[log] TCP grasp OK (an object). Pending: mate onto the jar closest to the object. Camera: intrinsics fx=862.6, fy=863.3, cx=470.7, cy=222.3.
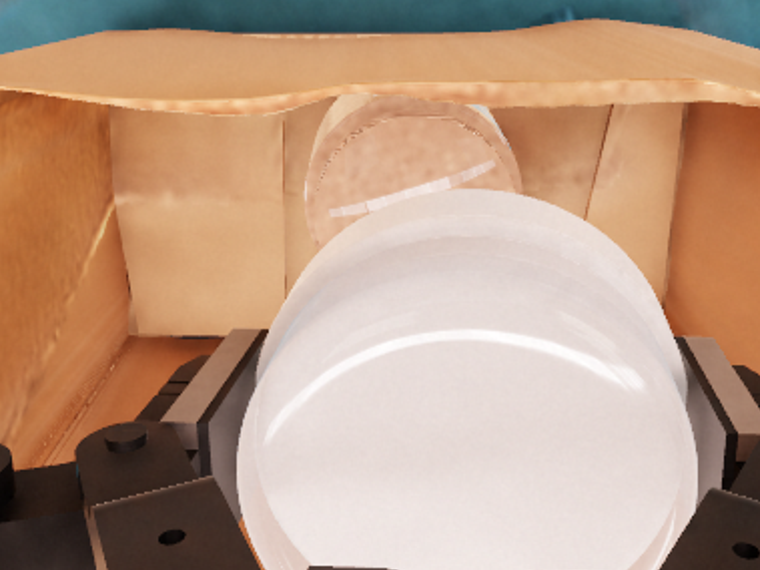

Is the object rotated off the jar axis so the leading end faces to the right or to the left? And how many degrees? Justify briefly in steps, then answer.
Leading end at (472, 379)
30 mm back along its center line: (466, 482)
If it were straight, that would be at (494, 486)
The difference has a component of 27.7 px to the left
At about 6.9 px/mm, that's 27.7 / 6.9 = 4.0 mm
Its back end leans asin(4.0 / 30) = 8° that way, so its leading end points to the right
=> 8 degrees right
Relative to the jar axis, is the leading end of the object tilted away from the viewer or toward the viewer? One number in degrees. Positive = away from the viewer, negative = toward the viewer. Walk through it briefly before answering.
Leading end at (472, 379)
30 mm back along its center line: (466, 482)
If it were straight, that would be at (494, 486)
The difference has a component of 7.6 px toward the viewer
At about 5.69 px/mm, that's 7.6 / 5.69 = 1.3 mm
Its back end leans asin(1.3 / 30) = 2° that way, so its leading end points away from the viewer
=> 2
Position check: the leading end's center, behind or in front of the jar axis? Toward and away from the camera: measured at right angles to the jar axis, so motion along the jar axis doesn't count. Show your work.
Leading end at (472, 379), jar at (417, 218)
Gap along the axis ≈ 110.1 mm
Pushed straight on, it lands at (431, 187)
Its miss has a component of 27.6 px toward the viewer
Scale that way ≈ 3.17 px/mm
Offset = 27.6 / 3.17 = 8.7 mm
=> In front
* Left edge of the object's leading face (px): (278, 402)
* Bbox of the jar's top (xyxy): [314, 119, 516, 309]
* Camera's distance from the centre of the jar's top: 25.9 cm
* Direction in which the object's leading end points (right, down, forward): [0.03, -0.33, 0.94]
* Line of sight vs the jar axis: 20 degrees
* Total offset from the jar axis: 10.4 mm
